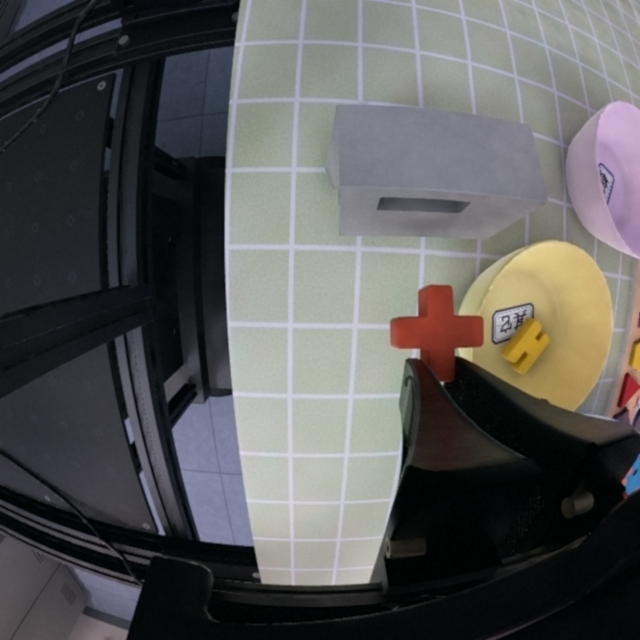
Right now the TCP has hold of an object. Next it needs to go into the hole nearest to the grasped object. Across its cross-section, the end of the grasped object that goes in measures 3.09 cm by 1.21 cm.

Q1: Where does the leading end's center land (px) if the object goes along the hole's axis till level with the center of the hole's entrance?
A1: [430, 213]
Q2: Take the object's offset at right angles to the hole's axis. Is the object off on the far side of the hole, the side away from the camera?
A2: Yes
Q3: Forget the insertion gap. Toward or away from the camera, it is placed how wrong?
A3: Too far away from the camera
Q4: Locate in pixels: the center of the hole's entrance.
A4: [423, 205]
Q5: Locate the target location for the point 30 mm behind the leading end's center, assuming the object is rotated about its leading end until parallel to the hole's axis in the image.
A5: [434, 371]
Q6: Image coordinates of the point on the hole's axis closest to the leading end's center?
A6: [428, 283]
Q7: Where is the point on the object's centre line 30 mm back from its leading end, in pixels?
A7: [436, 371]
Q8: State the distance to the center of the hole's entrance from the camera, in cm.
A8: 11.7 cm
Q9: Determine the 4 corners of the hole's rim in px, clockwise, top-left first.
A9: [380, 196], [472, 201], [459, 213], [376, 210]
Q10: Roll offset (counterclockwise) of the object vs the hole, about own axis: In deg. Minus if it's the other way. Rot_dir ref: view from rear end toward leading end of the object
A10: -2
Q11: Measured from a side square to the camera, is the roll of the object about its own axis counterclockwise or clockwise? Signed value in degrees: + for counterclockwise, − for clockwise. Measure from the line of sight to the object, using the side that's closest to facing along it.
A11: -19
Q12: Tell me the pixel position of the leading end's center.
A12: [434, 286]
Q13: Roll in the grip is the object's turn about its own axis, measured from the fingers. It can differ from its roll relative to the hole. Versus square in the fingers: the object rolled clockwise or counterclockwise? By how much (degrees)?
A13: Counterclockwise, 2°
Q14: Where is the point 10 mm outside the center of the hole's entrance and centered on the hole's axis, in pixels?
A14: [425, 233]
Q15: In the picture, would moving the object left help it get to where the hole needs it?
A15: Yes
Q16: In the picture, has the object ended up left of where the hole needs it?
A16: No
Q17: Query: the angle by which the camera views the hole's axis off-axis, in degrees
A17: 69°
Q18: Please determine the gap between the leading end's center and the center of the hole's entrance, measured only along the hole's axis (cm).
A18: 2.7 cm
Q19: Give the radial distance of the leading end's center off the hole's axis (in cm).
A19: 1.0 cm
